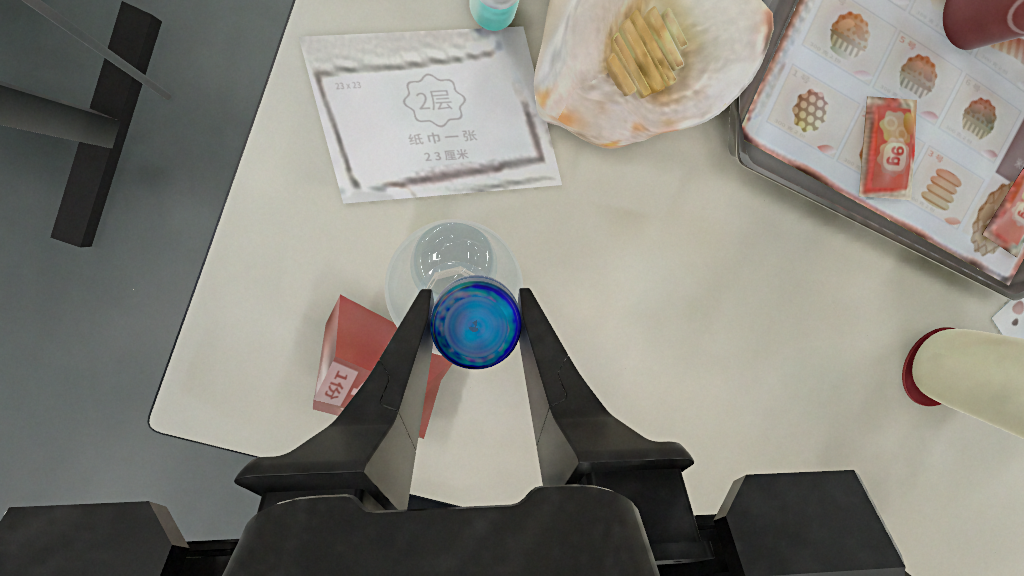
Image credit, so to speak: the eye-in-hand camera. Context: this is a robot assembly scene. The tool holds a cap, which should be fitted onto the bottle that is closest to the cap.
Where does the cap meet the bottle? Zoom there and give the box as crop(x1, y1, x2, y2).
crop(370, 230, 550, 410)
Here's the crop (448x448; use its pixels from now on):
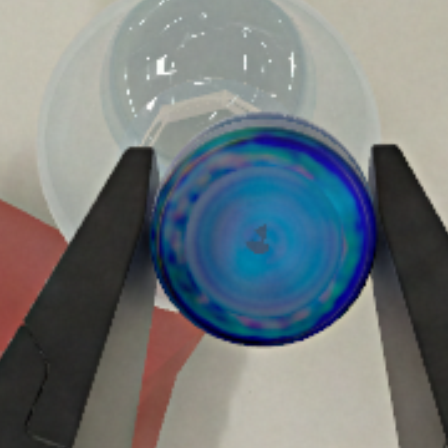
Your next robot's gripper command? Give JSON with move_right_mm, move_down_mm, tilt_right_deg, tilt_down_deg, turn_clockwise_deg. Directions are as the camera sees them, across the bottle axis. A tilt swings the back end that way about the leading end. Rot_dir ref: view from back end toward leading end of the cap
{"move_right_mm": -7.3, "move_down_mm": -3.6, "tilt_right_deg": 4, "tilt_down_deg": 0, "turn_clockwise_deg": 0}
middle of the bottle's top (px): [215, 185]
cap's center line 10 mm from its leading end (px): [264, 232]
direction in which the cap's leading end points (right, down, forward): [-0.08, -0.17, 0.98]
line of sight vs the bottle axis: 12 deg
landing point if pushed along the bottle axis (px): [262, 206]
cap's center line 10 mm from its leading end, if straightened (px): [269, 232]
